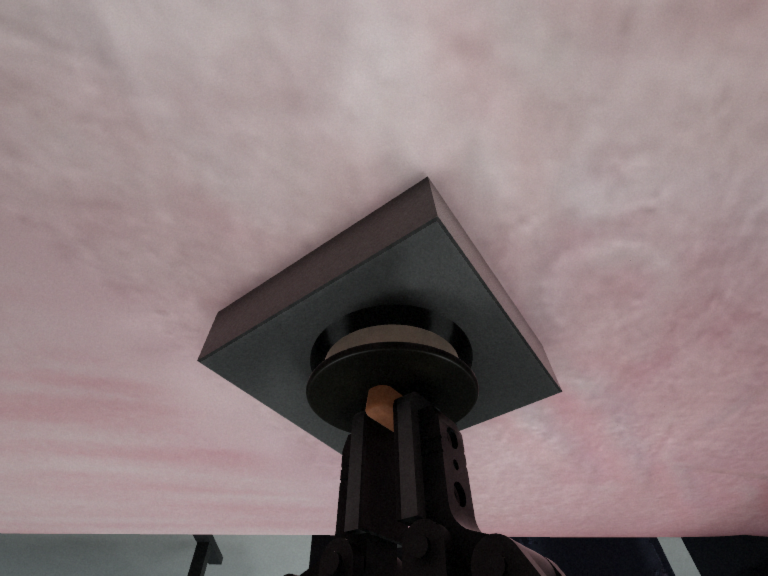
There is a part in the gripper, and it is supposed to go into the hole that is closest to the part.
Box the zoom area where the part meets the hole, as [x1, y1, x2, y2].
[210, 170, 520, 480]
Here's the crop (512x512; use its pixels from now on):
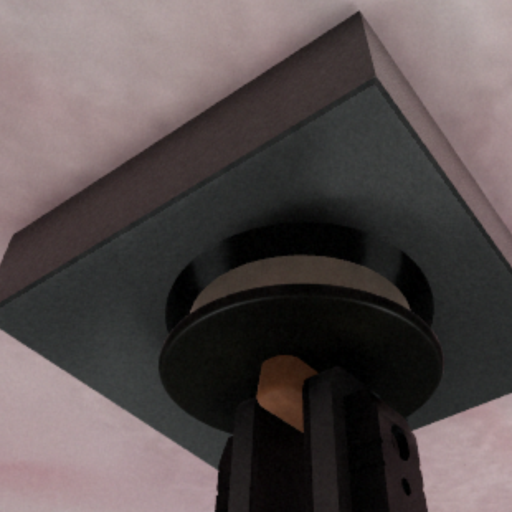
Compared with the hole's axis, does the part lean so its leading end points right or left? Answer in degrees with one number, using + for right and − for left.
+1.5
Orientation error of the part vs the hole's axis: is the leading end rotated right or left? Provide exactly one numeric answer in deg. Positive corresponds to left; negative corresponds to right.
-1.5
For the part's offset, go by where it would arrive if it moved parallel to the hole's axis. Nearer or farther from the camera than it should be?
nearer
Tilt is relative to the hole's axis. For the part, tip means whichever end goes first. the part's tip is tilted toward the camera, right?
yes
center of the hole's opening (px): [299, 321]
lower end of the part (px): [300, 325]
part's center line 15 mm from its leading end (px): [301, 386]
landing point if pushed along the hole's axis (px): [299, 314]
